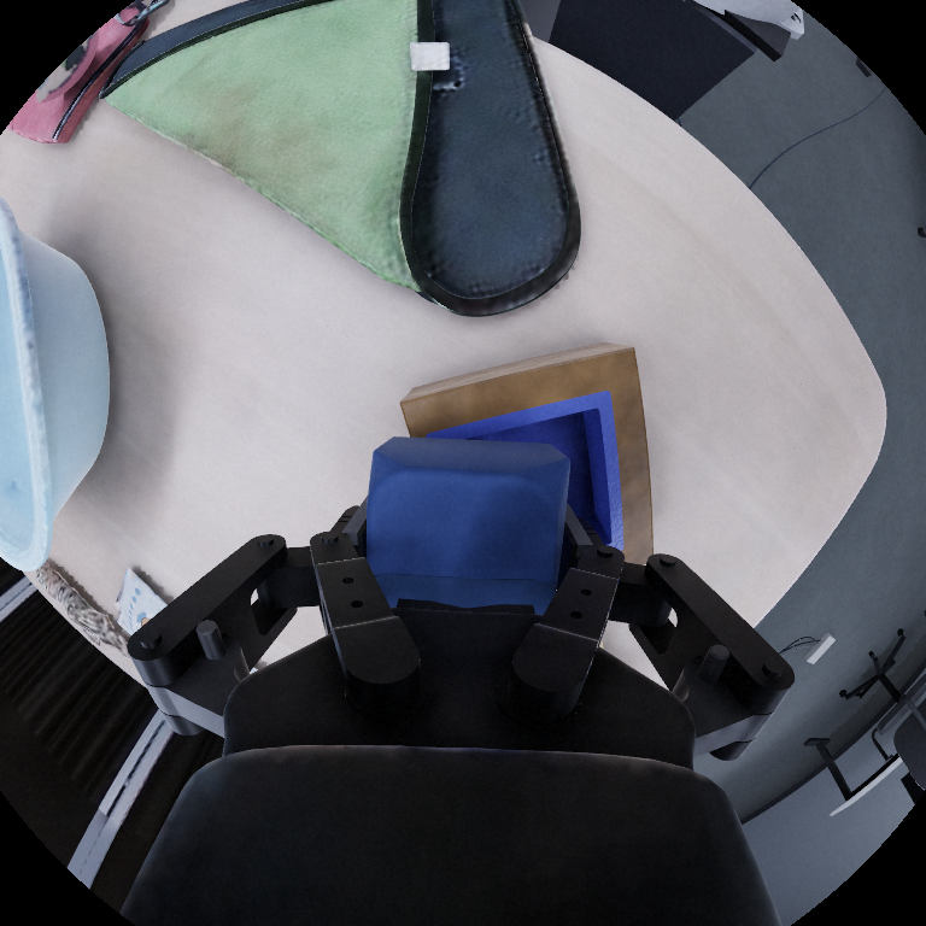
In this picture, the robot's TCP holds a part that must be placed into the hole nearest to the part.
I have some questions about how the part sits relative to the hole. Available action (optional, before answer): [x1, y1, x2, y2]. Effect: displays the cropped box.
[200, 220, 760, 780]
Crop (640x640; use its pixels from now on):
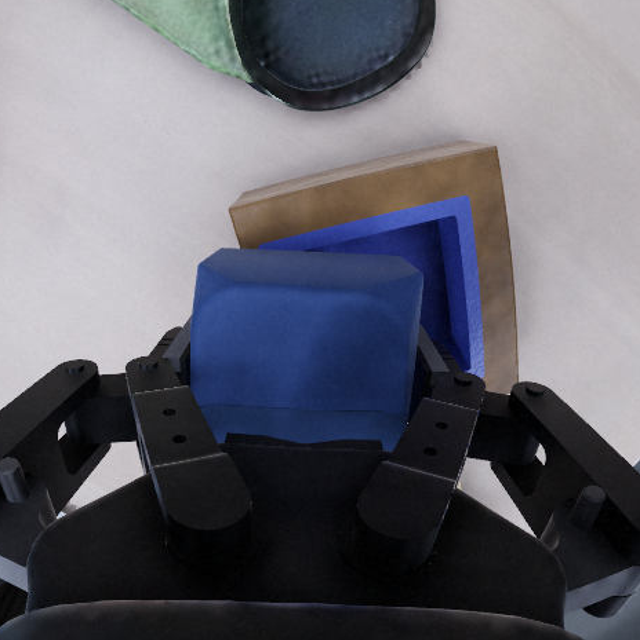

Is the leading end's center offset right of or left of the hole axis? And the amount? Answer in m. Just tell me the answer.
Left, 0.0306 m

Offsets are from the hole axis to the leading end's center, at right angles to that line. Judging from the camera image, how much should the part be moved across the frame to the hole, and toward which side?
30.6 mm toward the right

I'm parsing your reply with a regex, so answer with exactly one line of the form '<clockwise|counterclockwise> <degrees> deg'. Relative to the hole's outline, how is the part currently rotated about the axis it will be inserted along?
clockwise 17 deg

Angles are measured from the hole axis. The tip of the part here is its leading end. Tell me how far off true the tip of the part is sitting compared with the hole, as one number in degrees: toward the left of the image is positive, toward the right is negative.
2°

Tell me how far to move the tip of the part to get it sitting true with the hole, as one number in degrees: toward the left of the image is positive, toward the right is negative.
-2°

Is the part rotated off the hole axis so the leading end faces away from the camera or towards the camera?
Away

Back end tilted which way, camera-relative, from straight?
Toward the camera.

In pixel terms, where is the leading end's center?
(306, 341)

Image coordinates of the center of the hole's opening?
(385, 319)

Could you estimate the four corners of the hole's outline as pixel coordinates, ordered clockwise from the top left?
(277, 257), (455, 214), (474, 370), (322, 406)

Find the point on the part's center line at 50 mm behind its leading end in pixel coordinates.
(305, 404)

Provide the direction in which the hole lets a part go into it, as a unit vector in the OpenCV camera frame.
[0.03, -0.34, 0.94]

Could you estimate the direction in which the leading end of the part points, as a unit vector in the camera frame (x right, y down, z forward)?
[0.02, -0.20, 0.98]

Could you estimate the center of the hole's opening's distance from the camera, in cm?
17.1 cm

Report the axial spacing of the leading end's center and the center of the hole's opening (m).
0.0080 m

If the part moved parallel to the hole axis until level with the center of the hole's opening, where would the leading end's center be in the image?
(306, 331)
